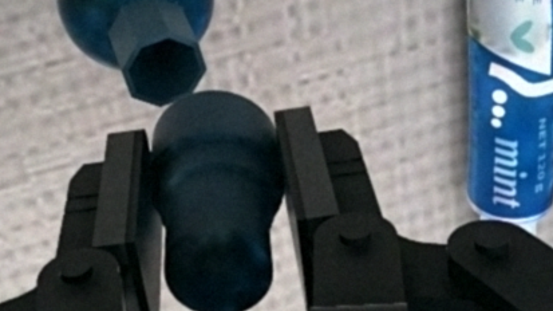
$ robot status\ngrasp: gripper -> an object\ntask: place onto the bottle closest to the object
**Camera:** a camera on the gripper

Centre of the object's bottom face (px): [215, 142]
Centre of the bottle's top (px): [164, 70]
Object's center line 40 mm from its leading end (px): [225, 271]
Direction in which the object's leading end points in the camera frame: [-0.04, -0.46, 0.89]
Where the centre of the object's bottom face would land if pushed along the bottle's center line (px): [182, 66]
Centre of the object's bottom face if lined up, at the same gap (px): [195, 147]
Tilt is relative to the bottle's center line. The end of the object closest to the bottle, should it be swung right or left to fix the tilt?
It should be swung left.
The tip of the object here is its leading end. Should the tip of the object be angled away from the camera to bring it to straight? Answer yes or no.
no
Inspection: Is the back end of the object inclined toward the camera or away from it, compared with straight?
The back end is inclined 8.8° toward the camera.
